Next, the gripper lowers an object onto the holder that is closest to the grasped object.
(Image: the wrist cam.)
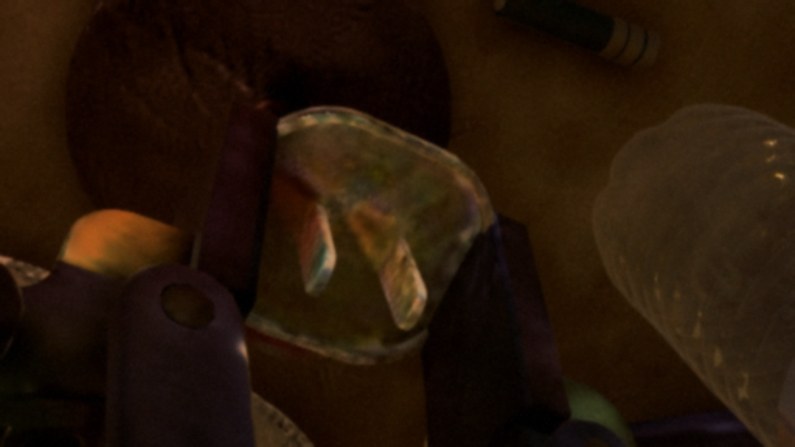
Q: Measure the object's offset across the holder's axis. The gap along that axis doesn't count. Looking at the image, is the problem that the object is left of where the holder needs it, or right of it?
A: It's right of it.
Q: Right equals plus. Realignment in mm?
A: -7.8 mm
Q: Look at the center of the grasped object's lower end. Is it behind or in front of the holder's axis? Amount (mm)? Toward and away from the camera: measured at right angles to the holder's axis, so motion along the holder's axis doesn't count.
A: 13.1 mm in front
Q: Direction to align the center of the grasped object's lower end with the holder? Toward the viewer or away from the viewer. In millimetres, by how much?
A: 13.1 mm away
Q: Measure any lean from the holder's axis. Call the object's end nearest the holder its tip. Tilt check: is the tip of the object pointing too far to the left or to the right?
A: right
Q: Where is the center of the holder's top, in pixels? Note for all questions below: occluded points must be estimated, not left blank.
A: [309, 281]
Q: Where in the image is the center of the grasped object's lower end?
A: [350, 237]
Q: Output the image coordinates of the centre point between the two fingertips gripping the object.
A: [352, 214]
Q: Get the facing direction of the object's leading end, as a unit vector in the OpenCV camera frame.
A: [-0.17, -0.39, 0.91]
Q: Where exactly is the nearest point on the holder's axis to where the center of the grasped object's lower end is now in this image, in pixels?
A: [323, 330]
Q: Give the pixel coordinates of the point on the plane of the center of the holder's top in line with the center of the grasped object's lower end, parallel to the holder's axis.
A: [334, 195]
